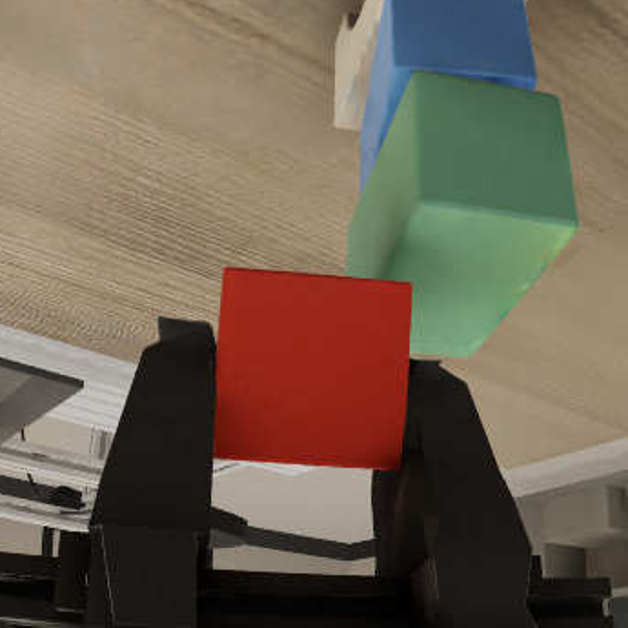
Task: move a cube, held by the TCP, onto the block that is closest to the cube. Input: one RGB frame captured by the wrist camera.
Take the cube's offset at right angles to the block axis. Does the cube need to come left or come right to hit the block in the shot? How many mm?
Right, 25.5 mm
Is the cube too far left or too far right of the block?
left
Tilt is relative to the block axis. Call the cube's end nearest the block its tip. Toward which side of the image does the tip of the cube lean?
Right
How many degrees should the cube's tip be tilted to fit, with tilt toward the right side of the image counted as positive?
-3°
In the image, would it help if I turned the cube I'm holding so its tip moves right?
No
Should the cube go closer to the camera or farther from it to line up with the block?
Farther
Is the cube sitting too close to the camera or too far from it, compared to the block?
Too close
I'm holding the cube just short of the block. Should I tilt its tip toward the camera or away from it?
Away from the camera.
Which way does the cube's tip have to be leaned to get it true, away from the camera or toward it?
Away
